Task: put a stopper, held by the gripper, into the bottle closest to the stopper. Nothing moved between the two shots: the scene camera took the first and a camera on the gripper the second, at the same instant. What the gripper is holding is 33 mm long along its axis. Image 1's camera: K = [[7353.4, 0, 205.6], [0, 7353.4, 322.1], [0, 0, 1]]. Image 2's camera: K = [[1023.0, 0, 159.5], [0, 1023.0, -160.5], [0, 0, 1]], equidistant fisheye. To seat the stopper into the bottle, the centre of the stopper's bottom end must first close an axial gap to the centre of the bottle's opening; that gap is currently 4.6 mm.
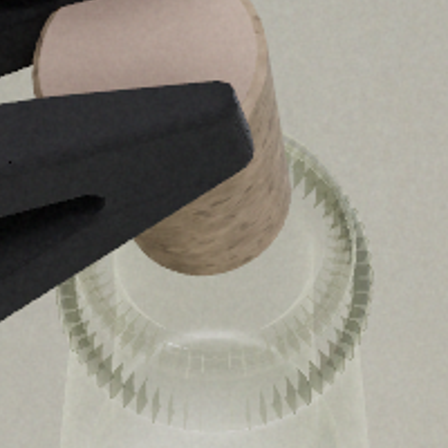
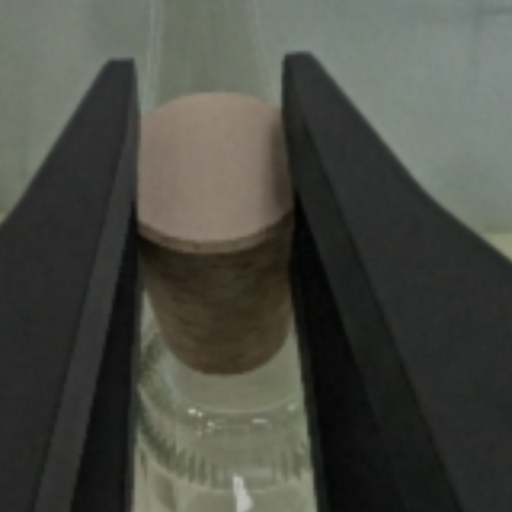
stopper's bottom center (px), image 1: (209, 201)
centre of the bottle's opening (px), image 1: (214, 235)
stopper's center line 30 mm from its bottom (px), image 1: (154, 75)
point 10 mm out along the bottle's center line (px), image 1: (214, 192)
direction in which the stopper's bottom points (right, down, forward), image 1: [0.18, 0.39, 0.91]
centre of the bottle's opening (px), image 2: (239, 344)
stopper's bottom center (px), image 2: (226, 324)
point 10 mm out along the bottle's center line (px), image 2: (237, 294)
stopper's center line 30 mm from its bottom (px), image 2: (214, 182)
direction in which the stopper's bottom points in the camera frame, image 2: [0.09, 0.85, 0.52]
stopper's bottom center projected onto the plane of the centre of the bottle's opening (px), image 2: (227, 346)
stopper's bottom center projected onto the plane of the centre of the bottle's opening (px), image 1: (209, 221)
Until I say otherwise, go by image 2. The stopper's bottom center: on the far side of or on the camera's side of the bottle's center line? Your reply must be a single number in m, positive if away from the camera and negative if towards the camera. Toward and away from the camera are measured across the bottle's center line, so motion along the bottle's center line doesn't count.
-0.0002
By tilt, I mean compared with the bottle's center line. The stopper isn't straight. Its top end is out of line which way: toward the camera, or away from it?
toward
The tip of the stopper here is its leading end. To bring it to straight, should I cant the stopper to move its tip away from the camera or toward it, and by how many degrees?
Tip toward the camera, 10°
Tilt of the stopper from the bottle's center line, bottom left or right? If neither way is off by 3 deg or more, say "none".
none
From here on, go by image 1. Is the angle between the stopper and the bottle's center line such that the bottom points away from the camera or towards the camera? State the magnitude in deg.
away, 2 deg
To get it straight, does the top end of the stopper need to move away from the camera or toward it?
Away
